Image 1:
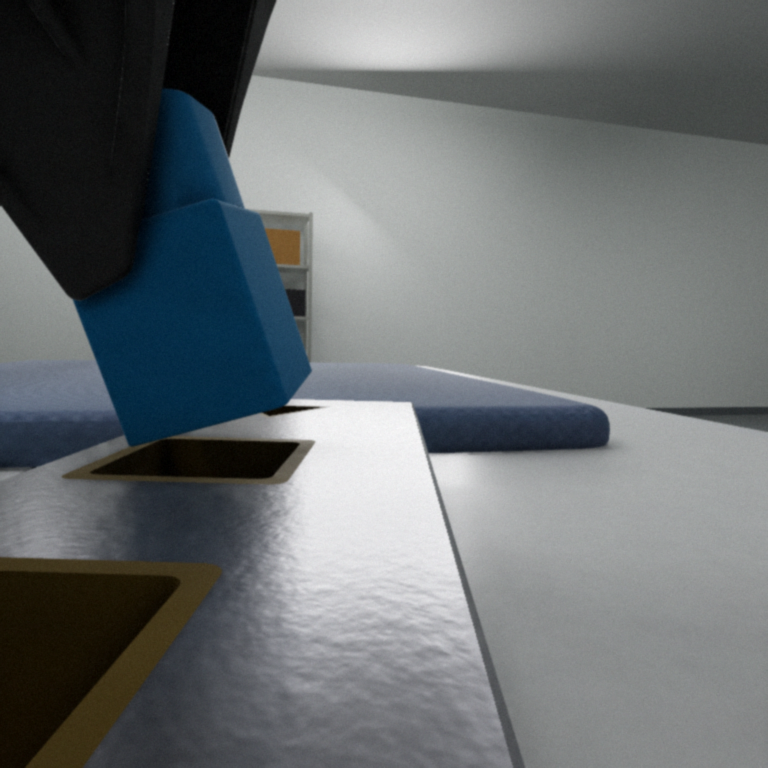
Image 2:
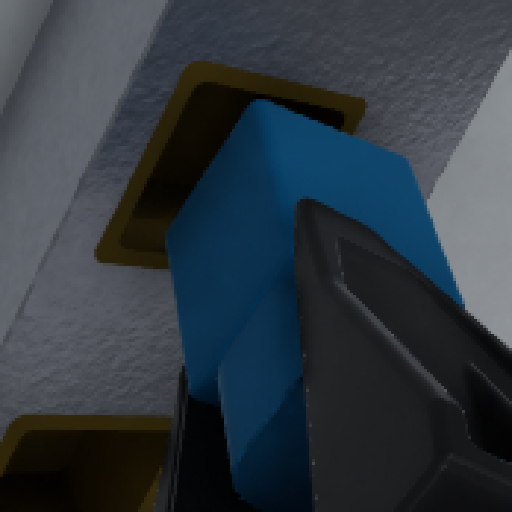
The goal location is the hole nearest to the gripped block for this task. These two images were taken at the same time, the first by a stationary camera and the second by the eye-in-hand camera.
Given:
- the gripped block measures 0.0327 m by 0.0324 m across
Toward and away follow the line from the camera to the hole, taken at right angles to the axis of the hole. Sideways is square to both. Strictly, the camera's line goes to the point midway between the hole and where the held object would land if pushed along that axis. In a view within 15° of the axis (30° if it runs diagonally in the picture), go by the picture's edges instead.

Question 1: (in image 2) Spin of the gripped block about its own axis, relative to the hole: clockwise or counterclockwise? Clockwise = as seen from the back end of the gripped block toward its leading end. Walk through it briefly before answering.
Across its leading end, its midline runs from (205, 169) to (365, 228)
Matched to the hole, that would run from (204, 171) to (366, 226)
So it's rolled about 2° clockwise
So: clockwise
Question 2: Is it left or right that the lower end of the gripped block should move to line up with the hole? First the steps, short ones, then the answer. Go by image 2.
Leading end at (288, 199), hole at (235, 178)
Gap along the axis ≈ 10.6 mm
Pushed straight in, it lands at (260, 167)
Its miss has a component of 25.8 px right
Scale that way ≈ 5.66 px/mm
Offset = 25.8 / 5.66 = 4.6 mm
So: left
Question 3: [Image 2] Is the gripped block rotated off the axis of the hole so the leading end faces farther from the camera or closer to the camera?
farther
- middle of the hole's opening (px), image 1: (208, 455)
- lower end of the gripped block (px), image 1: (230, 405)
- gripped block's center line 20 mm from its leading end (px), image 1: (199, 315)
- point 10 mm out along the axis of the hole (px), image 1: (208, 409)
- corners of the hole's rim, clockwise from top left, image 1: (84, 474), (163, 438), (301, 442), (270, 479)
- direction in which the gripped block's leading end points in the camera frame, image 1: [0.27, 0.94, 0.21]
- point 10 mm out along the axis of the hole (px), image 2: (261, 209)
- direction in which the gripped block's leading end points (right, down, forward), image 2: [-0.23, -0.50, 0.83]
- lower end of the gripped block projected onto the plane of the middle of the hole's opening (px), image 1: (231, 453)
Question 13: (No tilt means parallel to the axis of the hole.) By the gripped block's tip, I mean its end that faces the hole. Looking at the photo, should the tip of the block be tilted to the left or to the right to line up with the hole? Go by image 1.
To the left.
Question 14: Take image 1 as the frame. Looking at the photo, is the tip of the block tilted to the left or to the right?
To the right.
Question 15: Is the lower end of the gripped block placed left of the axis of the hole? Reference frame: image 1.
no
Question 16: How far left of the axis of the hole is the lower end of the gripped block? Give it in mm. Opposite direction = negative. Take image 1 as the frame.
-4.6
